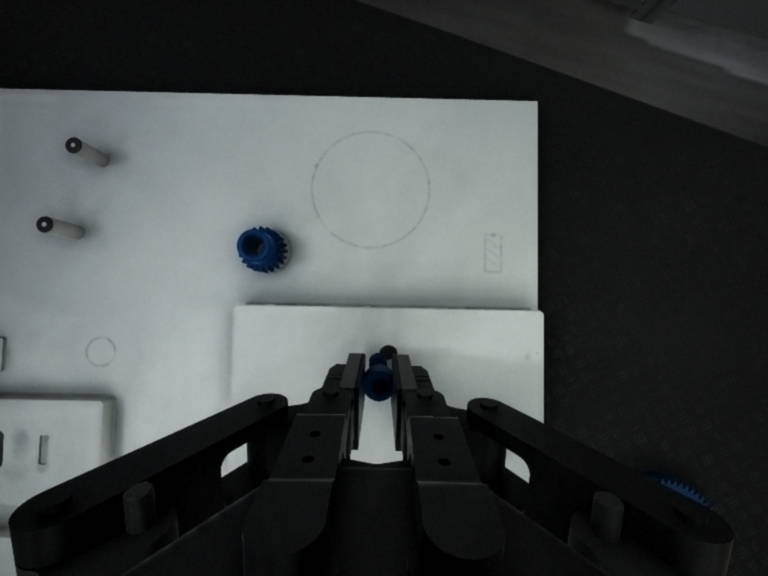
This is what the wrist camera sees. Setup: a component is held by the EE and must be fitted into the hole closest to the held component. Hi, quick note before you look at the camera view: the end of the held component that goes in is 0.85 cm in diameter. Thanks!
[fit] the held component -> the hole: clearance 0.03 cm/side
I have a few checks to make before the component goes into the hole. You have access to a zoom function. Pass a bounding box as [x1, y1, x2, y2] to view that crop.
[350, 310, 450, 410]
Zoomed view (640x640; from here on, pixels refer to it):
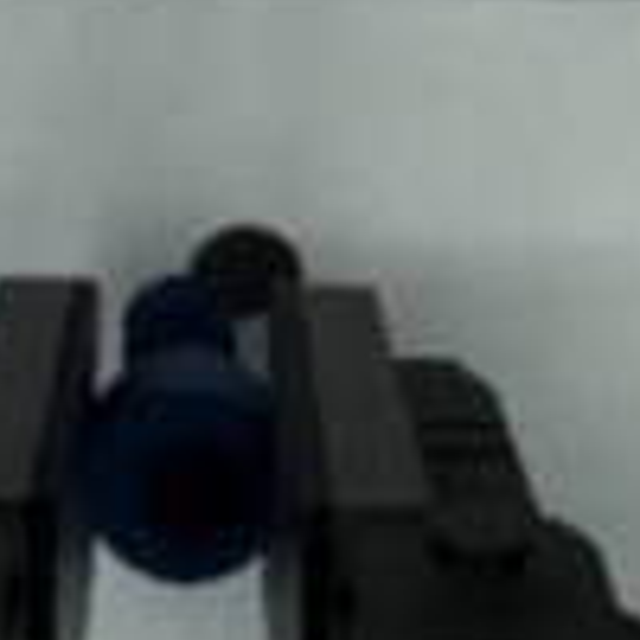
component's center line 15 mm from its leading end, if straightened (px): [175, 360]
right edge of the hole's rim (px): [306, 286]
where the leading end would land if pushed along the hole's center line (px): [178, 322]
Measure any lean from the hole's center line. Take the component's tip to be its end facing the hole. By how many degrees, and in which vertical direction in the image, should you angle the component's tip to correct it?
11° down
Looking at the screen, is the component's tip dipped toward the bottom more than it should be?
No
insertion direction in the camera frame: [-0.01, 0.05, 1.00]
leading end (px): [178, 326]
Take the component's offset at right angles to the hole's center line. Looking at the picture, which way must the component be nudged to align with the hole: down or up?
Up
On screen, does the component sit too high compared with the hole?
No
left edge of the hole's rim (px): [185, 286]
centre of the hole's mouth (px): [246, 286]
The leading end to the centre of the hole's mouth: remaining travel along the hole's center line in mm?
Unclear from nearly end-on: about 0 to 13 mm. A look from the side would settle it.
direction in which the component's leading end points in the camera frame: [-0.04, -0.15, 0.99]
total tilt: 11 degrees
